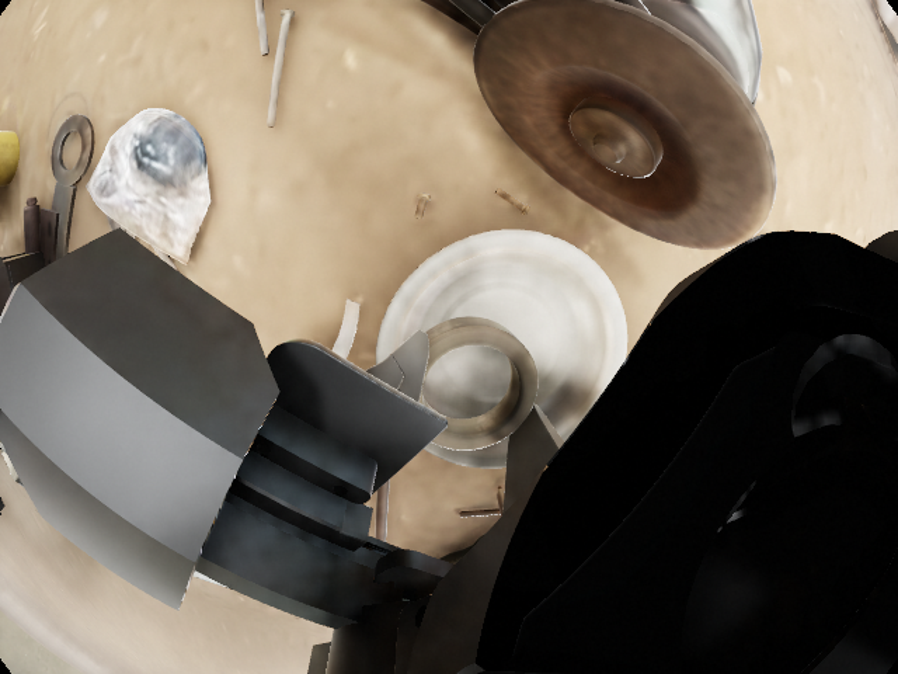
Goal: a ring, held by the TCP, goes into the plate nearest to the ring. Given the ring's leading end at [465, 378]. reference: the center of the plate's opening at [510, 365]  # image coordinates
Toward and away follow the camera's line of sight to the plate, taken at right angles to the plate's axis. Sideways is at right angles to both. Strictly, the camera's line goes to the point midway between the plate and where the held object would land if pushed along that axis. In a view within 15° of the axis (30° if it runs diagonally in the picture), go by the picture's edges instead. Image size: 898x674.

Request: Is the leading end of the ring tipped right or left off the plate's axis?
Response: Left
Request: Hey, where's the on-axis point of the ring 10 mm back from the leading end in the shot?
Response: [470, 389]
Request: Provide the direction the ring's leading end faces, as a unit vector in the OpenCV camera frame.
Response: [-0.14, -0.31, 0.94]
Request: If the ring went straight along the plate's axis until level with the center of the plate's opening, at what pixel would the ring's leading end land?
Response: [465, 375]
